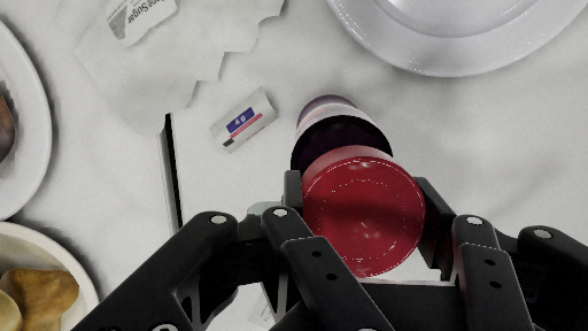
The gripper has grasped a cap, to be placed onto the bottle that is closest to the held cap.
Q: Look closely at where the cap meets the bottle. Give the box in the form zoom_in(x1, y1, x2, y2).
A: zoom_in(250, 100, 450, 300)
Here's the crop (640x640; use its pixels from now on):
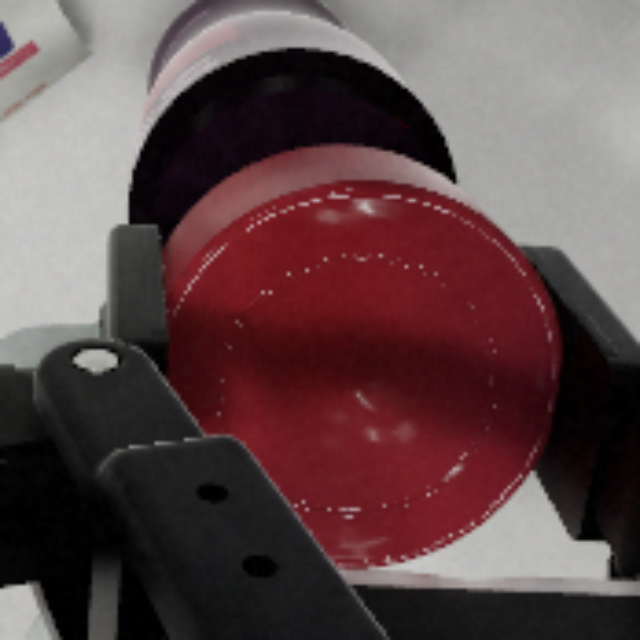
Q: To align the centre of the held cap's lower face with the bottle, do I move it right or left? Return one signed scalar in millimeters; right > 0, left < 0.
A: -0.2
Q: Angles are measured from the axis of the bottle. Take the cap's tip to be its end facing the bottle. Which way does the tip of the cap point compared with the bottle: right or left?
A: Left
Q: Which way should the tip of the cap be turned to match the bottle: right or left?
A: Right
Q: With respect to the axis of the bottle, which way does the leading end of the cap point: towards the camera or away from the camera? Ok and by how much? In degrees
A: away, 2°
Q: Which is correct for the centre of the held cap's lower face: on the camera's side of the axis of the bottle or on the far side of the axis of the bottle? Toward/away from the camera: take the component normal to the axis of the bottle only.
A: far side
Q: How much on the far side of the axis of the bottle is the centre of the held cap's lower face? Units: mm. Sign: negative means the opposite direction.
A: 8.7
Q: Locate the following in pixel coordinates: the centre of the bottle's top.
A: (299, 235)
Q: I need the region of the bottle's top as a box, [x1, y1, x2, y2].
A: [151, 89, 449, 372]
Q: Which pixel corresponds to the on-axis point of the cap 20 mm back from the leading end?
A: (355, 386)
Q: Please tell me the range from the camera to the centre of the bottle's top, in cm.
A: 17.7 cm
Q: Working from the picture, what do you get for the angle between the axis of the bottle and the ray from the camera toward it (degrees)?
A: 19°
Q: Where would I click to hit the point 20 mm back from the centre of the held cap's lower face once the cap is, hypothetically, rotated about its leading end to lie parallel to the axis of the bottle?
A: (350, 392)
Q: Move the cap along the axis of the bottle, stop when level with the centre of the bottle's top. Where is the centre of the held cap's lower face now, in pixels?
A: (318, 289)
